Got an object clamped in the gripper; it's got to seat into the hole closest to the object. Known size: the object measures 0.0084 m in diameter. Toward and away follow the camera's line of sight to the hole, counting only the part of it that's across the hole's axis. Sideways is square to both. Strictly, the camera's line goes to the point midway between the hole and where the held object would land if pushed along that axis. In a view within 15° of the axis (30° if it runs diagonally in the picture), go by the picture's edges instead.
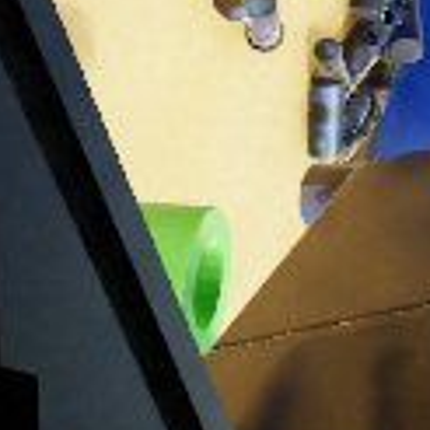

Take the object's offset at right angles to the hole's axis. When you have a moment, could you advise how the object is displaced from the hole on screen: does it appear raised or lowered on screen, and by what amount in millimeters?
Raised, 11 mm

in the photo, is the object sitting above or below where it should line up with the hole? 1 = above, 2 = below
1

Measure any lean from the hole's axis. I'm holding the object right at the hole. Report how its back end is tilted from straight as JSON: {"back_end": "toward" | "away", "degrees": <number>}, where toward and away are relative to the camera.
{"back_end": "toward", "degrees": 14}

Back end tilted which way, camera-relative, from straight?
Toward the camera.

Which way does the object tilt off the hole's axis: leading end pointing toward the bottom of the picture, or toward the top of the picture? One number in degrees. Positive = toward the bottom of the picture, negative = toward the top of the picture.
-1
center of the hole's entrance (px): (208, 284)
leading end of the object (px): (313, 195)
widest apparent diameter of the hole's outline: 93 px
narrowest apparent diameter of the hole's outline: 27 px
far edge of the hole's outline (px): (221, 283)
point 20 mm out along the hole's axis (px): (357, 296)
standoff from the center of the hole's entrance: 14 mm
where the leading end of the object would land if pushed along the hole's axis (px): (209, 189)
